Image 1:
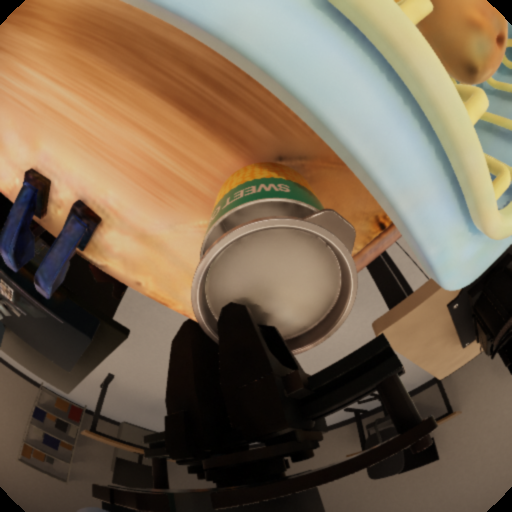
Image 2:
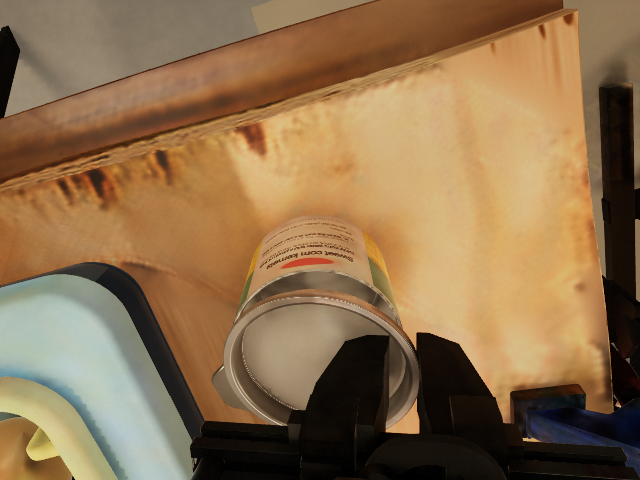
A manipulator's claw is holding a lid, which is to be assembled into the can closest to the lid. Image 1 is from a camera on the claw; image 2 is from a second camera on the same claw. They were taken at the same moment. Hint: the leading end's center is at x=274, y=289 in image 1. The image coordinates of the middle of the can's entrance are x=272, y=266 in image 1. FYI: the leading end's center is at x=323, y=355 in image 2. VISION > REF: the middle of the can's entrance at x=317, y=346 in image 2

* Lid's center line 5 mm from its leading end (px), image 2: x=321, y=366
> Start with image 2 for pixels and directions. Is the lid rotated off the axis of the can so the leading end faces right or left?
Right
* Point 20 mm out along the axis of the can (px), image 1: x=277, y=302
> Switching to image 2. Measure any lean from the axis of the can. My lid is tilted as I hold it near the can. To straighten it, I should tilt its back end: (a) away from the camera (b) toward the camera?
b
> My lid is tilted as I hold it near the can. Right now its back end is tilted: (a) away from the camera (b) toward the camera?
a
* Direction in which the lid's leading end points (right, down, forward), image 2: [0.14, -0.51, 0.85]
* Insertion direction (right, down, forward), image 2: [0.00, -0.38, 0.93]
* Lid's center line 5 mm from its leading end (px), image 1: x=276, y=296
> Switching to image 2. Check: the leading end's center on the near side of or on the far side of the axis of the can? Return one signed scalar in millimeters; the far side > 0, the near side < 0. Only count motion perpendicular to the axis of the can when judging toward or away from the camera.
-3.1
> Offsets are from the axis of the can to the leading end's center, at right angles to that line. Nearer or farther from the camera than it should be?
nearer
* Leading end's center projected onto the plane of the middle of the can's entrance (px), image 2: x=323, y=339
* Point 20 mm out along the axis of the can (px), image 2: x=317, y=383
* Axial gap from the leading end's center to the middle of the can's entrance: 9.7 mm
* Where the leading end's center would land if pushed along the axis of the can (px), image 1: x=272, y=273
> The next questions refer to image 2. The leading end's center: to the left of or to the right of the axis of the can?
Right
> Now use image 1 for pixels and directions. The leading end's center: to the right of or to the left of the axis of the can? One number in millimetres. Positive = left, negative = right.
+0.4
